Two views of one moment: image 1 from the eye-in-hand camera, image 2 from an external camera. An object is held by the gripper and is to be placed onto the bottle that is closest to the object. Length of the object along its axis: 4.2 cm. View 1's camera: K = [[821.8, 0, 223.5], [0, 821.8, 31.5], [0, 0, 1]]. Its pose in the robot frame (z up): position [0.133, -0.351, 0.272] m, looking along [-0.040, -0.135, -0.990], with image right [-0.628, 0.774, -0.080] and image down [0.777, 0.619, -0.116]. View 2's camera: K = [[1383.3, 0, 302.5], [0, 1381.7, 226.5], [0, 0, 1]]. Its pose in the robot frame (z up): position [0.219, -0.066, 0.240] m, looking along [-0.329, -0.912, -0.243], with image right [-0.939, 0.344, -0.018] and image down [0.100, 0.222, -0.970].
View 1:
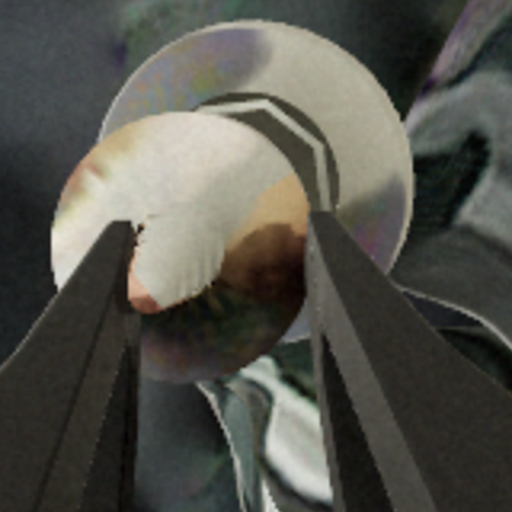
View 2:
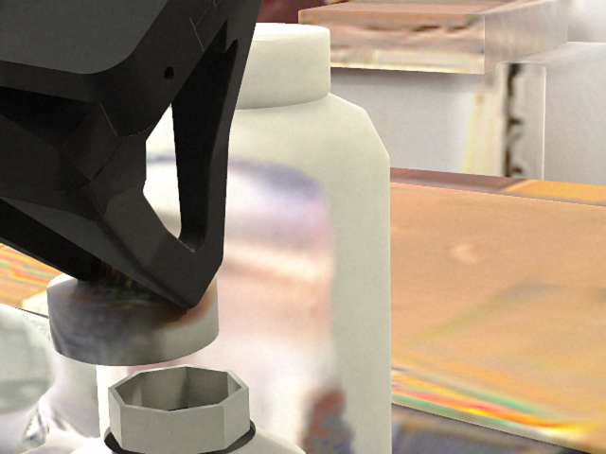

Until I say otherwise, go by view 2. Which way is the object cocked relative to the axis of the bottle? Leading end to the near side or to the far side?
far side

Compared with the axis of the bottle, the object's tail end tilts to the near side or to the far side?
near side

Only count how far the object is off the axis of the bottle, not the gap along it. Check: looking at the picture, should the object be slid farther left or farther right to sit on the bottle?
Farther right

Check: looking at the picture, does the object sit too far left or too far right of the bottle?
Too far left

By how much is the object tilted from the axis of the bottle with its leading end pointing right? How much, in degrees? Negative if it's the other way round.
0.7
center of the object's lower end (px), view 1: (191, 231)
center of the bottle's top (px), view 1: (241, 189)
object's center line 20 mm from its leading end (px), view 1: (175, 255)
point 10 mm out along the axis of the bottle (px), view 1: (237, 194)
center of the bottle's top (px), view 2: (178, 387)
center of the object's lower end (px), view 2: (135, 337)
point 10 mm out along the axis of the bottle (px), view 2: (176, 345)
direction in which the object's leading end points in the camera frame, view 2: [0.03, 0.96, 0.27]
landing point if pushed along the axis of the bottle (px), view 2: (138, 389)
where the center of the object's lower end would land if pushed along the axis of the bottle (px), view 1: (200, 222)
